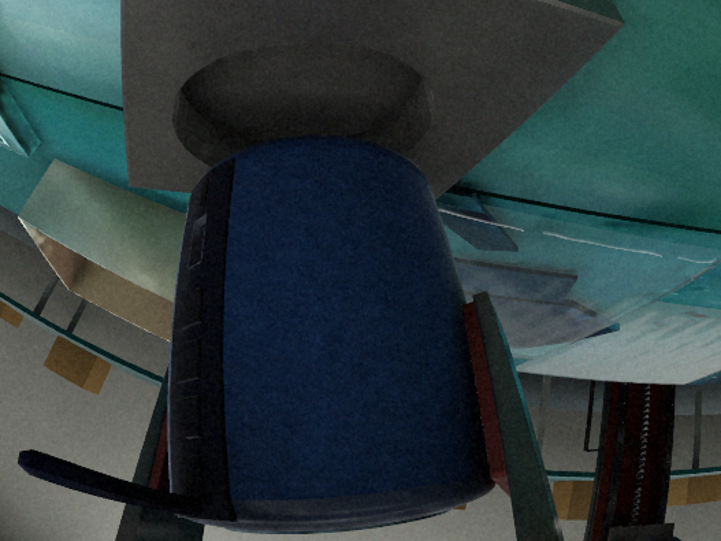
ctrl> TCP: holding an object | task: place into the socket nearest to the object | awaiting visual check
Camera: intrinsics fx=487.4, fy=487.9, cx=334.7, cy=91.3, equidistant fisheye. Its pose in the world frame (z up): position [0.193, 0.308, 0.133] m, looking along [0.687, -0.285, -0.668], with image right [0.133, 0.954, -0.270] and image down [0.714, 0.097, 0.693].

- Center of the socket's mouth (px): [303, 128]
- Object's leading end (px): [311, 214]
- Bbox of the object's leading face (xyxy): [188, 132, 430, 269]
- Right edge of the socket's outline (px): [433, 119]
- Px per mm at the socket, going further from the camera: 1.8
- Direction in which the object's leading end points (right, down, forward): [-0.09, -0.67, 0.74]
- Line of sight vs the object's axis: 57 degrees
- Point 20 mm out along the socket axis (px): [307, 191]
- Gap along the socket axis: 19.7 mm
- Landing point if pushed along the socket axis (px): [307, 158]
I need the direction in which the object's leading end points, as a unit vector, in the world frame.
[0.01, -0.36, -0.93]
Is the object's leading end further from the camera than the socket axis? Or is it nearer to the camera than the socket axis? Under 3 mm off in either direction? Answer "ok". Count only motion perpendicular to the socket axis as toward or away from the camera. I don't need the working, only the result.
Further
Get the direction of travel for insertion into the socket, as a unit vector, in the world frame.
[-0.19, -0.32, -0.93]
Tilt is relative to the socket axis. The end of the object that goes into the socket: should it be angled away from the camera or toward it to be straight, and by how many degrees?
Toward the camera, 12°
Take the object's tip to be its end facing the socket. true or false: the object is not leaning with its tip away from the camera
false
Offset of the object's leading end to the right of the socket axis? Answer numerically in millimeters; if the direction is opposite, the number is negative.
+0.5
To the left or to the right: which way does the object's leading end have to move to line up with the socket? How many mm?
Left, 0.5 mm
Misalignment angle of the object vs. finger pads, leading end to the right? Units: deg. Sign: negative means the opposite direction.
0
